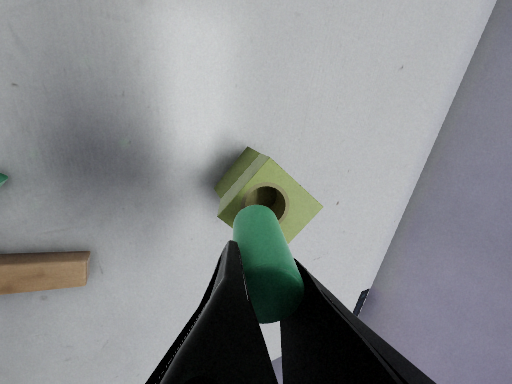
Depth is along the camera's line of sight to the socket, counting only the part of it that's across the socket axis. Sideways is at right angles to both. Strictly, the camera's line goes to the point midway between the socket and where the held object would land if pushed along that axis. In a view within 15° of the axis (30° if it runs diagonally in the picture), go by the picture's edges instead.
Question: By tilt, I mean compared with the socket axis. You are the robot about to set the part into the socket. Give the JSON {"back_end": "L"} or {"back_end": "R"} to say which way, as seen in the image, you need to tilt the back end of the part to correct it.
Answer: {"back_end": "R"}
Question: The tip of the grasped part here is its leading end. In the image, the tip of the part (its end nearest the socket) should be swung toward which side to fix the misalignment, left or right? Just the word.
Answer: left
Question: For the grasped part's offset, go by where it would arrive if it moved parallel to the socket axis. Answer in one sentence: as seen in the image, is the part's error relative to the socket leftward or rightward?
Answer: Its error is leftward.
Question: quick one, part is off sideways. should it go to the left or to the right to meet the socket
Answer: to the right
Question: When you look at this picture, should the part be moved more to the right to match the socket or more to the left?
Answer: right
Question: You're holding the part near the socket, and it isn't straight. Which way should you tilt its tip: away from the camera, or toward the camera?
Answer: away
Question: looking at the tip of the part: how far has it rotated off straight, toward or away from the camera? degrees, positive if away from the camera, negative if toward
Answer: -4°
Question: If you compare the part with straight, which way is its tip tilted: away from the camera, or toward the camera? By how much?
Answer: Toward the camera, 4 degrees
